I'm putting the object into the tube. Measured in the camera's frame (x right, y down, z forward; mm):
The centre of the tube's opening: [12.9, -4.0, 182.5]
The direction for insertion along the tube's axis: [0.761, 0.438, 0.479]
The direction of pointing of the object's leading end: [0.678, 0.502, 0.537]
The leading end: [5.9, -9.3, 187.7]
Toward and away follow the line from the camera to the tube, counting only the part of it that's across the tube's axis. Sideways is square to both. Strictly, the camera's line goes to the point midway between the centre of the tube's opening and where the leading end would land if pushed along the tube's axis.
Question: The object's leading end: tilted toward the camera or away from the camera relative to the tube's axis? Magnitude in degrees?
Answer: Away, 3.7 degrees

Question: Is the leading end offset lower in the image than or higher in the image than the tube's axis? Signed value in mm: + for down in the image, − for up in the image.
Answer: 0

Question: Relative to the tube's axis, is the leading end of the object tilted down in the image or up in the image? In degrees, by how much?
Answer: Down, 5.8 degrees

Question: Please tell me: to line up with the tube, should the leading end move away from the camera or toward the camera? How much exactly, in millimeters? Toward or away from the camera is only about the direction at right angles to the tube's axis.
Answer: Toward, 9 mm
